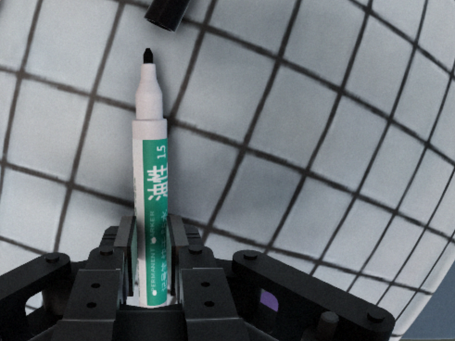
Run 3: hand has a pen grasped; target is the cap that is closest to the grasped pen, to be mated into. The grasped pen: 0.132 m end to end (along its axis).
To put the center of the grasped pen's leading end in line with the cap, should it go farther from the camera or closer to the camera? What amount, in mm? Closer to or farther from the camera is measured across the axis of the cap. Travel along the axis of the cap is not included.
Hard to tell from this view: probably between 5.0 mm closer and 16.0 mm farther. I'd look again from closer, or from another side.
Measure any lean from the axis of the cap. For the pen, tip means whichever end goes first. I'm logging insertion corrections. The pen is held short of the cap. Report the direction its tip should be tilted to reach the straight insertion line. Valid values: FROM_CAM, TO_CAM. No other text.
TO_CAM
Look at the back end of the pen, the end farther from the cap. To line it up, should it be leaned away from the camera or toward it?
Away
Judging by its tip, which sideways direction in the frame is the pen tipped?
Left
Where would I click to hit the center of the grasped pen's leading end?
[147, 48]
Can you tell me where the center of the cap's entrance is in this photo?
[159, 25]
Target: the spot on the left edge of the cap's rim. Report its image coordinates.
[146, 19]
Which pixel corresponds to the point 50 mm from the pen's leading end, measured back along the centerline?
[150, 161]
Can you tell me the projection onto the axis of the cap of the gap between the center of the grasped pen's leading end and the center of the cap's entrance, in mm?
11.2 mm
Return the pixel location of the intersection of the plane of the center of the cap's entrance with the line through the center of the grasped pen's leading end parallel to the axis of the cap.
[159, 25]
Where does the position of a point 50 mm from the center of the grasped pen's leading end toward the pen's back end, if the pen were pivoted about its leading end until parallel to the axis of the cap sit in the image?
[101, 147]
